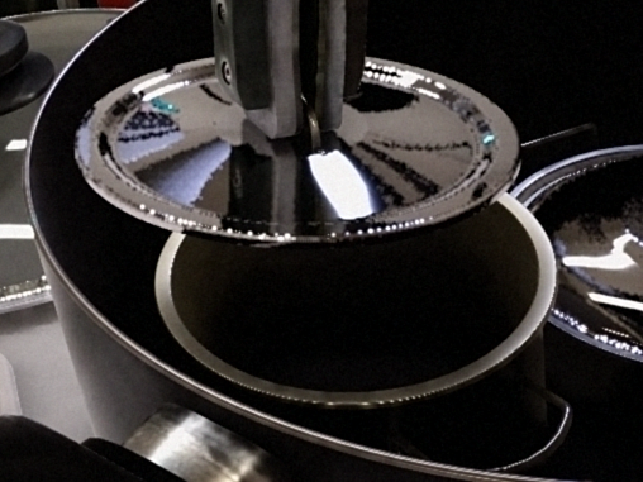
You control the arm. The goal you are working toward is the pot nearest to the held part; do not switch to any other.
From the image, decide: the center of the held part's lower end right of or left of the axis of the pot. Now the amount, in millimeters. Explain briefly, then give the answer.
Bottom at (290, 139), pot at (346, 259)
Gap along the axis ≈ 41.3 mm
Pushed straight on, it lands at (310, 282)
Its miss has a component of 38.3 px left
Scale that way ≈ 4.09 px/mm
Offset = 38.3 / 4.09 = 9.4 mm
Answer: Left, 9.4 mm
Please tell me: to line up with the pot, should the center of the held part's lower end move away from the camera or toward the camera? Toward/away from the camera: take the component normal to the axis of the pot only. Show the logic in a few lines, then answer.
Bottom at (290, 139), pot at (346, 259)
Gap along the axis ≈ 41.3 mm
Pushed straight on, it lands at (310, 282)
Its miss has a component of 19.7 px toward the camera
Scale that way ≈ 2.57 px/mm
Offset = 19.7 / 2.57 = 7.7 mm
Answer: Away
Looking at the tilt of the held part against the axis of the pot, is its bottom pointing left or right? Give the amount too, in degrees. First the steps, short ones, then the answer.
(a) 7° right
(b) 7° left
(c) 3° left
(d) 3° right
Bottom at (290, 139)
10 mm back along its center line: (289, 99)
If it were straight, that would be at (285, 102)
The difference has a component of 5.1 px right
At about 4.43 px/mm, that's 5.1 / 4.43 = 1.2 mm
Its back end leans asin(1.2 / 10) = 7° that way, so its bottom points left
Answer: b
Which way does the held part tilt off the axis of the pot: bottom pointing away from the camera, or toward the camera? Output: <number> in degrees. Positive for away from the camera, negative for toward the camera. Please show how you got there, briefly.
Bottom at (290, 139)
10 mm back along its center line: (289, 99)
If it were straight, that would be at (285, 102)
The difference has a component of 2.4 px away from the camera
At about 2.17 px/mm, that's 2.4 / 2.17 = 1.1 mm
Its back end leans asin(1.1 / 10) = 6° that way, so its bottom points toward the camera
Answer: -6
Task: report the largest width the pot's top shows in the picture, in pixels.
402 px
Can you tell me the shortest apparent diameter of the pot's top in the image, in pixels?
252 px
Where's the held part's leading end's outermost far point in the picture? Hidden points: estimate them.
(280, 61)
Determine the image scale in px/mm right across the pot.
4.1
